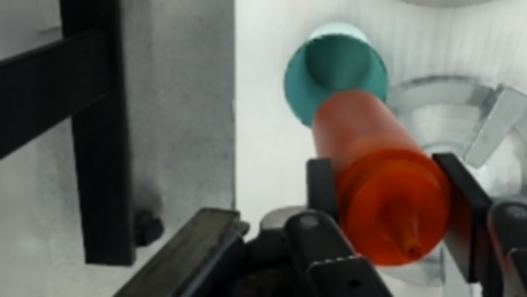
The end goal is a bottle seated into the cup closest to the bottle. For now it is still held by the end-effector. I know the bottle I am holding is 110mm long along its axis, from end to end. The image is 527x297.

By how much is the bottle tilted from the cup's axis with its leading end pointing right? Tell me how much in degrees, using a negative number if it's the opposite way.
-7
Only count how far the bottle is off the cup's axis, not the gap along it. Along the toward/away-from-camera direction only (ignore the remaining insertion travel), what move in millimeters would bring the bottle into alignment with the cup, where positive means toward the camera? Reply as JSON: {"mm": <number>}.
{"mm": 13.4}
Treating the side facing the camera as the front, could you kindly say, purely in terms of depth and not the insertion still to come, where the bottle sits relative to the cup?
Behind it
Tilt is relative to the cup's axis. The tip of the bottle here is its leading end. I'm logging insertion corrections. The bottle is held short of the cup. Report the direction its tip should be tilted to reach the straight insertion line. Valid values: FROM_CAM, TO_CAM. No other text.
TO_CAM
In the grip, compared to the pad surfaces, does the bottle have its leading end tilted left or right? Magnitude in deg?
left, 1°
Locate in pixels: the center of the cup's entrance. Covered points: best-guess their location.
(335, 86)
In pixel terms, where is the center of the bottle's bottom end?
(351, 127)
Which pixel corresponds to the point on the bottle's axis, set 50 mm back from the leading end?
(370, 167)
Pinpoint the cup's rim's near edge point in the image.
(335, 36)
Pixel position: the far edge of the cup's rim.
(335, 133)
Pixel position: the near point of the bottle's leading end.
(351, 88)
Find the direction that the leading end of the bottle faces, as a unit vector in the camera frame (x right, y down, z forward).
[-0.05, -0.24, 0.97]
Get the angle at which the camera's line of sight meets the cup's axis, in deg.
14°
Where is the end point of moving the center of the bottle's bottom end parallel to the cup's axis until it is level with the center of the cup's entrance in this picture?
(350, 114)
